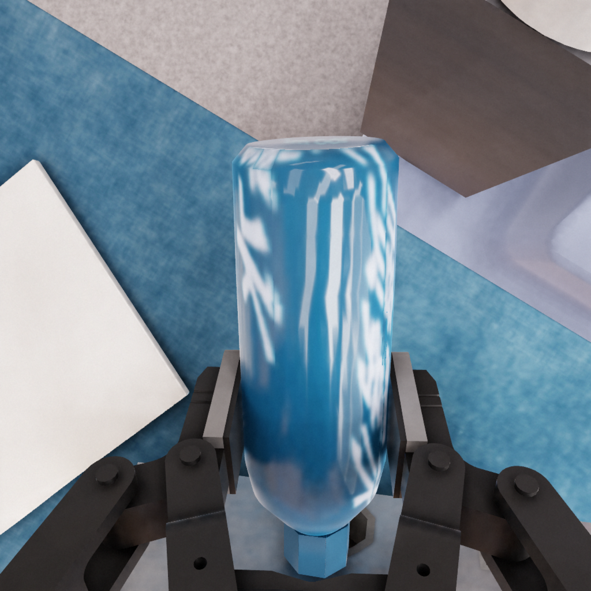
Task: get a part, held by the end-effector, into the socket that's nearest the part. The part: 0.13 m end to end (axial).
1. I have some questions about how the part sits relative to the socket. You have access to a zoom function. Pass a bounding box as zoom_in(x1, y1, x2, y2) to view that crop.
zoom_in(120, 271, 440, 591)
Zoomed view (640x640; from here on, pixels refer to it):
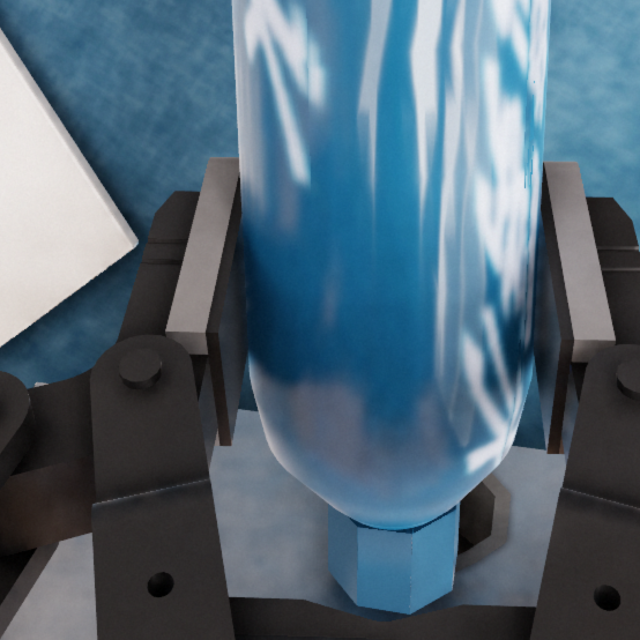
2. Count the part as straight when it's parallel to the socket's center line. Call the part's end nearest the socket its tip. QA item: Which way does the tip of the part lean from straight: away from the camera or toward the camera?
The tip leans 3° toward the camera.
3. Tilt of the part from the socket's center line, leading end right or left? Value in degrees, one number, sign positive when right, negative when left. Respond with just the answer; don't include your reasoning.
0
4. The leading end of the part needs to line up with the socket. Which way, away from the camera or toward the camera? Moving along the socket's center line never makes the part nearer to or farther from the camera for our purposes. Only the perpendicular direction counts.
Away
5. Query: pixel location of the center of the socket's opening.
[431, 506]
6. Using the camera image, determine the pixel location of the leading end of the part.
[393, 561]
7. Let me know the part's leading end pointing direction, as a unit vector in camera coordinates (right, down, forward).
[0.01, 0.94, 0.35]
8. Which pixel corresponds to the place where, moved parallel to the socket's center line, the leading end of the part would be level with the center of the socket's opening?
[393, 576]
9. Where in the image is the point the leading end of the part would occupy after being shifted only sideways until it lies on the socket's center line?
[431, 491]
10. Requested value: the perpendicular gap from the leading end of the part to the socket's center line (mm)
16.7 mm
